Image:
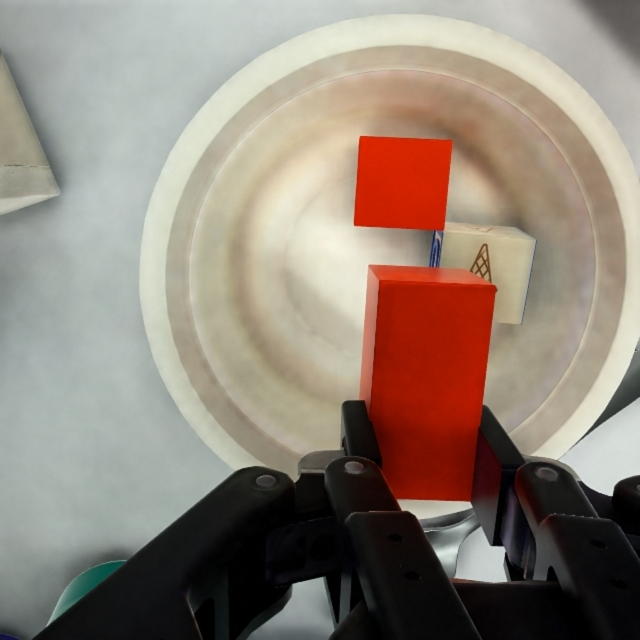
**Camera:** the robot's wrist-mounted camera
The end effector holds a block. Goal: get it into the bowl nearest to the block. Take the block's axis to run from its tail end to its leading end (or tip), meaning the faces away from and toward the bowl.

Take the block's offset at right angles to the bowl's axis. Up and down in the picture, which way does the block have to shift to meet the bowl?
Up
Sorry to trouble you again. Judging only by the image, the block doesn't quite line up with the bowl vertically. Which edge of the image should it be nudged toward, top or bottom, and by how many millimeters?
Top, 20 mm
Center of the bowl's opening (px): (396, 293)
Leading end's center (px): (409, 362)
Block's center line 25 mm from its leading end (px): (424, 390)
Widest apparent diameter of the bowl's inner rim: 465 px
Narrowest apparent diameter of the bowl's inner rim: 449 px
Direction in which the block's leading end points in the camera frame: [-0.02, -0.23, 0.97]
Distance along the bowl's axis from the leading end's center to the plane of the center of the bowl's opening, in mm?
Can't tell exactly from nearly end-on: roughly 3 to 22 mm. A look from the side would settle it.
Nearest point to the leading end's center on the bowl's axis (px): (399, 296)
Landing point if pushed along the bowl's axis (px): (406, 357)
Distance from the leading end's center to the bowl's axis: 20 mm
